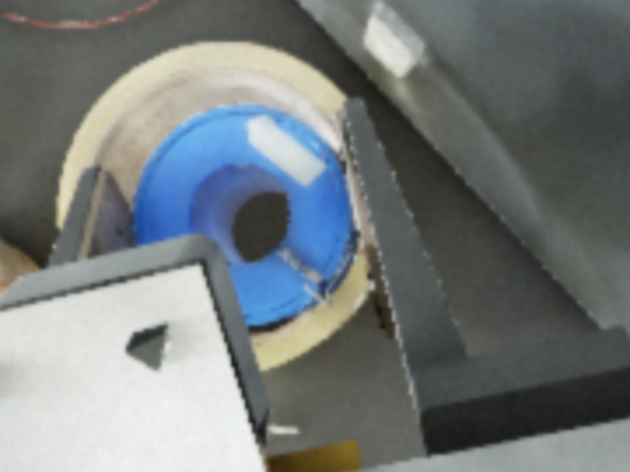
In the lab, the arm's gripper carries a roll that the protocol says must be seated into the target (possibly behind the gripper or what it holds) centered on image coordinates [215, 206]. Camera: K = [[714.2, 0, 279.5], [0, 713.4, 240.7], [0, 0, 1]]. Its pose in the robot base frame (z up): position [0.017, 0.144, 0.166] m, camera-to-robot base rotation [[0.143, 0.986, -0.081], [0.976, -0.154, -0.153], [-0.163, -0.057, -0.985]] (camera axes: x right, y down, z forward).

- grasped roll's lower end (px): (271, 231)
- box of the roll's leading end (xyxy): [186, 144, 359, 319]
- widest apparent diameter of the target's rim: 276 px
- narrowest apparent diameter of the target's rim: 265 px
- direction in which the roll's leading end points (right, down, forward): [0.15, 0.07, 0.99]
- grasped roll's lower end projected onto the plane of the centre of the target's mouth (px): (271, 231)

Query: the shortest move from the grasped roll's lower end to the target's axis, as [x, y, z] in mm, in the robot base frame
[-9.7, -15.4, 0.0]

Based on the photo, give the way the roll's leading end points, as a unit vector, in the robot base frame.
[0.01, -0.02, -1.00]

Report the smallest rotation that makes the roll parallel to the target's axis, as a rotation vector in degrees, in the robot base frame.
[1, 1, 0]

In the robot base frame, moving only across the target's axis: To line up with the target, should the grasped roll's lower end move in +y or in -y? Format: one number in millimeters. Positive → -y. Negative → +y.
+15

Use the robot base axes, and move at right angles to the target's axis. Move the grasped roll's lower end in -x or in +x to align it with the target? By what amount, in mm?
-x, 10 mm

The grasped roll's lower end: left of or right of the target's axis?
right

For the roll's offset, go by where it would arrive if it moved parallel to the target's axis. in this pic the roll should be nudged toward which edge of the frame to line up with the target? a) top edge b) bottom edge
a
